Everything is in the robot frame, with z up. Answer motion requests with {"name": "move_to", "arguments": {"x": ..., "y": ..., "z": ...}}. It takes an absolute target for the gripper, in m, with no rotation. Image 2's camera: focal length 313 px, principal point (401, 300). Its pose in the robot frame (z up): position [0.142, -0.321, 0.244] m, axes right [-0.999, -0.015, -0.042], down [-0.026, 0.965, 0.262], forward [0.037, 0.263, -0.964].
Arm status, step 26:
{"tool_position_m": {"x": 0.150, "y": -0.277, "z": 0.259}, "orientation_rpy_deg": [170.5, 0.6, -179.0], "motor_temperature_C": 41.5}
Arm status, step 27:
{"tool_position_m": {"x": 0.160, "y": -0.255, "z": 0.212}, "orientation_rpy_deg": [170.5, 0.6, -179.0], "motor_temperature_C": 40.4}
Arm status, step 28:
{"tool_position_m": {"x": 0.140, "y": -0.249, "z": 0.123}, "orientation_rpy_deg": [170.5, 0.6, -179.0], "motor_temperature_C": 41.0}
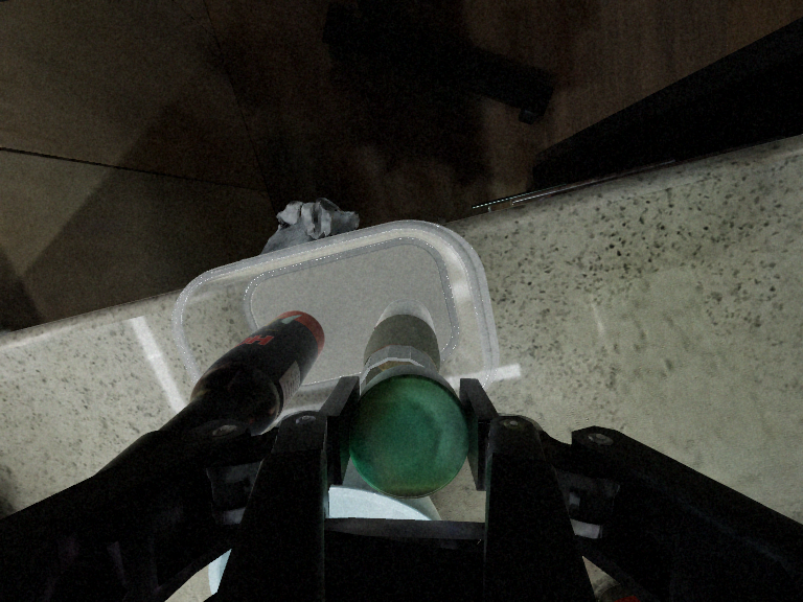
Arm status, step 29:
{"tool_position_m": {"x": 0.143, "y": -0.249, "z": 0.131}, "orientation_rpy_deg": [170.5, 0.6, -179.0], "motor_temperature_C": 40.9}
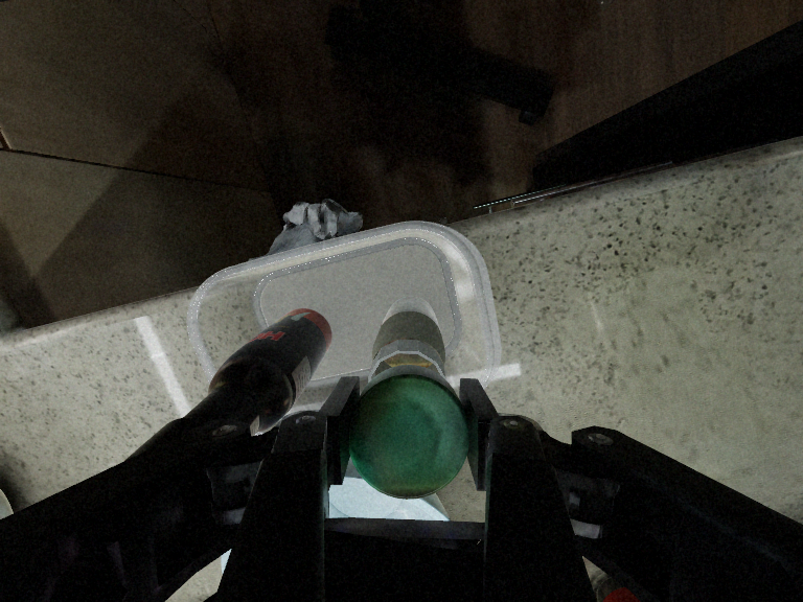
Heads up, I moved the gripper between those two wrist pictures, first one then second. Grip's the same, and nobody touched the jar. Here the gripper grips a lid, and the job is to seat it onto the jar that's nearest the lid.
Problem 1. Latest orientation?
[170.5, 0.6, -179.0]
